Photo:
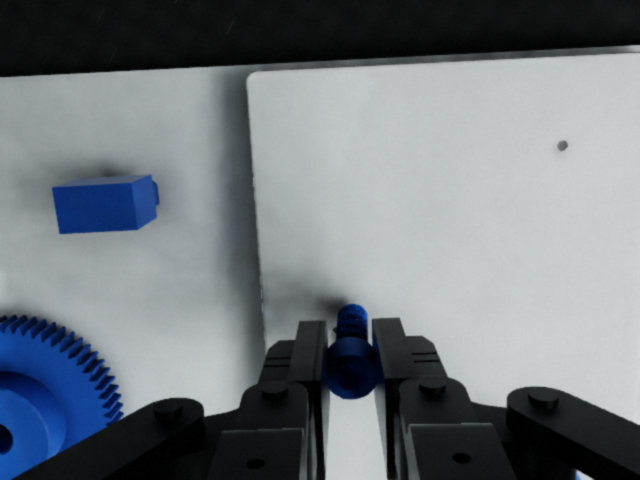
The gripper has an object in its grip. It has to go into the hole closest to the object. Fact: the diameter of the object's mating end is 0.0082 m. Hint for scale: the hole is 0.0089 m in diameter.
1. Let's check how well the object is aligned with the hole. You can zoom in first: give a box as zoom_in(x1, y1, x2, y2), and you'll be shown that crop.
zoom_in(280, 220, 440, 380)
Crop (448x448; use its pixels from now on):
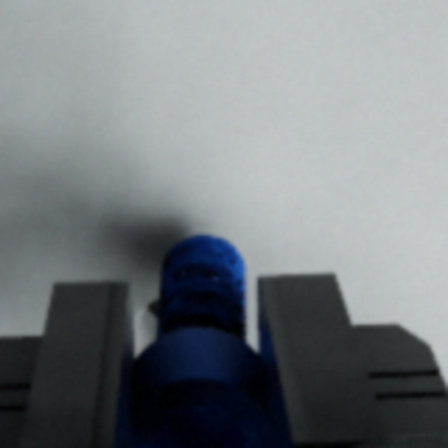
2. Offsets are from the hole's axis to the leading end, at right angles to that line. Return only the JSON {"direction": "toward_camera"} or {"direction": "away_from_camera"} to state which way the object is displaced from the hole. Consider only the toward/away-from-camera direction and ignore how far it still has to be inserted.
{"direction": "toward_camera"}
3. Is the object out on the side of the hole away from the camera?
No
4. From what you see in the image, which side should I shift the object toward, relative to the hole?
The left
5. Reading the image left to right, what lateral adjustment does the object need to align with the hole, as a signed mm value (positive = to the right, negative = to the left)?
-2.1 mm
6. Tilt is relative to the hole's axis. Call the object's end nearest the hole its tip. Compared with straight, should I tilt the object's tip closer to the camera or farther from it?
Farther from the camera.
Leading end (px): (202, 270)
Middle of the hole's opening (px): (178, 337)
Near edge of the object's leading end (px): (205, 233)
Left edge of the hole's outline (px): (133, 334)
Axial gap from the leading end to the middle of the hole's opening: 3.7 mm
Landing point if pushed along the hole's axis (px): (203, 257)
